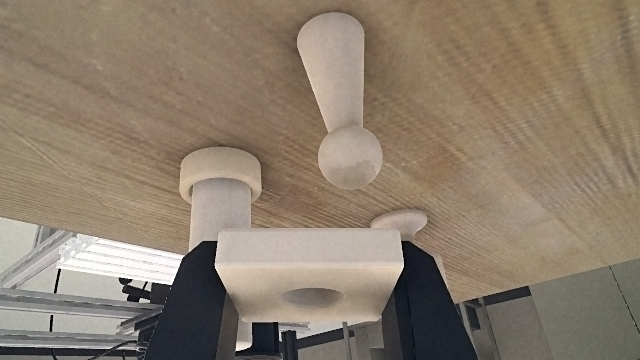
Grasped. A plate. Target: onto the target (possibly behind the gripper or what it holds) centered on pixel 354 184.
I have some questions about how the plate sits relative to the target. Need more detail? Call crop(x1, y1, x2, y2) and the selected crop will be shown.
crop(150, 50, 460, 360)
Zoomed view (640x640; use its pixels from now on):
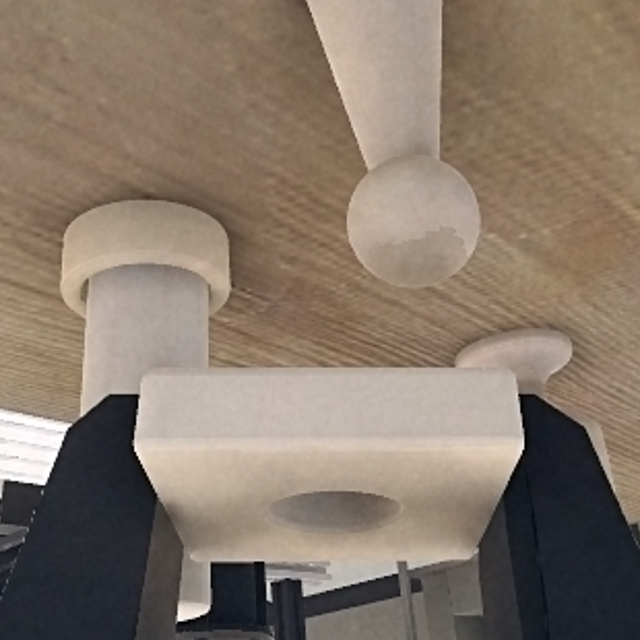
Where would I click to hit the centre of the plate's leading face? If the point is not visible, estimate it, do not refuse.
[331, 440]
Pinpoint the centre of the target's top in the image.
[422, 278]
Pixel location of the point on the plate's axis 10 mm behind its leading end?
[331, 512]
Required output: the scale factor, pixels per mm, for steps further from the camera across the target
3.2
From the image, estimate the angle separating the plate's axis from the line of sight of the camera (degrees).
68 deg
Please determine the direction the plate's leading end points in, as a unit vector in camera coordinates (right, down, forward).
[-0.02, -0.83, 0.55]
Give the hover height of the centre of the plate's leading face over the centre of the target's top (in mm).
21.5 mm
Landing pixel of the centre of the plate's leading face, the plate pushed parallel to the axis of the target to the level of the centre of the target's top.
[317, 300]
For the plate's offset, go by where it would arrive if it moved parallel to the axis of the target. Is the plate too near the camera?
No
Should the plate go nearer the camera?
Yes
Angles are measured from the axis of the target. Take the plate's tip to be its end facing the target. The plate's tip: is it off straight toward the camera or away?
Away, by 5°.
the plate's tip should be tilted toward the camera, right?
yes
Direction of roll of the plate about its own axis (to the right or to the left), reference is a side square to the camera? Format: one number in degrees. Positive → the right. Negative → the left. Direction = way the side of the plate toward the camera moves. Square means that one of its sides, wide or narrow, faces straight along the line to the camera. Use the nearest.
0
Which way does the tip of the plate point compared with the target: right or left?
Right
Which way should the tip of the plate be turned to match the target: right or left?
Left
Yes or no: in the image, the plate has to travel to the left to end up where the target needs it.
No
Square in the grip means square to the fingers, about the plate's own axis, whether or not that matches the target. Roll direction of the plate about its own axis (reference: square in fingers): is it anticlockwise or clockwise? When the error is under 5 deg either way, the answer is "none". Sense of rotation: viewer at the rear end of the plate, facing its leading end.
none
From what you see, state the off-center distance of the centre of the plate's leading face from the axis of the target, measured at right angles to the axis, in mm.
15.9 mm
